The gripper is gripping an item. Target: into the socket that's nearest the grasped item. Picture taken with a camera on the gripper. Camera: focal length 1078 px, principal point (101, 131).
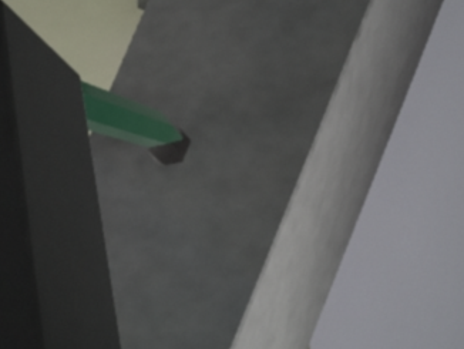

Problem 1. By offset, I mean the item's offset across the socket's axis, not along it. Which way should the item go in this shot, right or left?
It should go left.

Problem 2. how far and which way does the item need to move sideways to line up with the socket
3.4 mm left

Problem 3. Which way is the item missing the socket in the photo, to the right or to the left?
It's missing it to the right.

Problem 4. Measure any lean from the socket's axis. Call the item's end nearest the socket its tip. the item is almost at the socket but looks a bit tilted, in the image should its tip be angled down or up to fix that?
its tip should be angled down.
